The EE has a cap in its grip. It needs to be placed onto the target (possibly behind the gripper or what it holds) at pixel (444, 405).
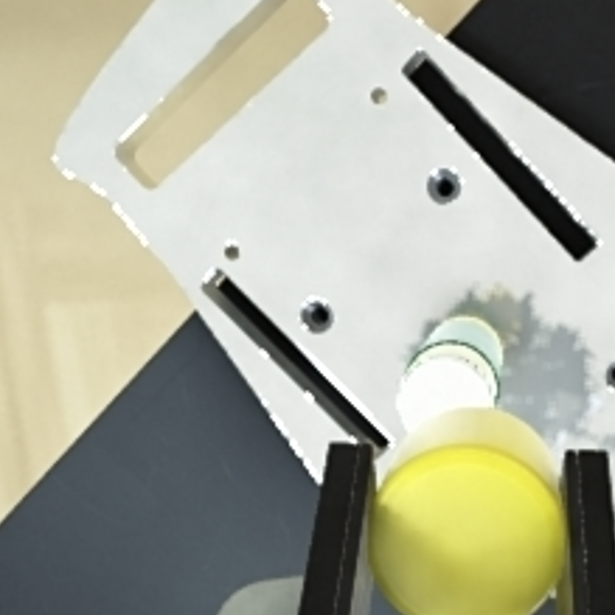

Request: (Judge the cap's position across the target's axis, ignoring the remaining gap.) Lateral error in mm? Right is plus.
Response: 10.6 mm

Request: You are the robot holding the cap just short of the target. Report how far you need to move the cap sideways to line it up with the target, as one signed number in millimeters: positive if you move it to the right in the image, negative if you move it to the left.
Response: -10.6 mm

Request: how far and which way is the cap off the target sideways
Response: 10.6 mm right
